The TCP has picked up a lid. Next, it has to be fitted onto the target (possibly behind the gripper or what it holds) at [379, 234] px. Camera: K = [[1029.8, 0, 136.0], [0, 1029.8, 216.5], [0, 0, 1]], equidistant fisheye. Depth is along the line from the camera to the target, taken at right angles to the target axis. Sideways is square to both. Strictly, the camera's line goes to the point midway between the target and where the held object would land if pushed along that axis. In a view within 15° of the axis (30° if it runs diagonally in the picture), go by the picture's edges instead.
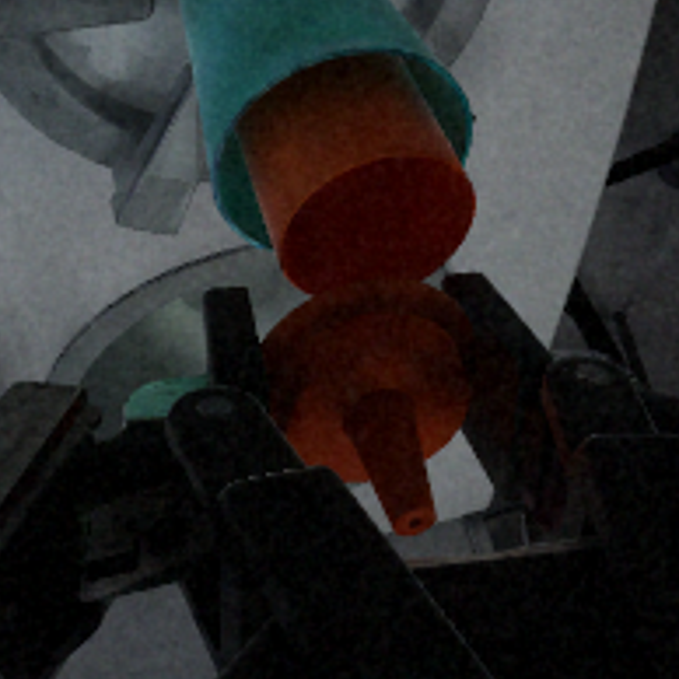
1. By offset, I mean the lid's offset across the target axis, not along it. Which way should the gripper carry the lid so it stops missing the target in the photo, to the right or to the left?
It should carry it to the right.
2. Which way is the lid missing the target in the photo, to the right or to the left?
It's missing it to the left.
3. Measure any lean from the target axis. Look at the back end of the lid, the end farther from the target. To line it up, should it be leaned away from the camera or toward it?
Away
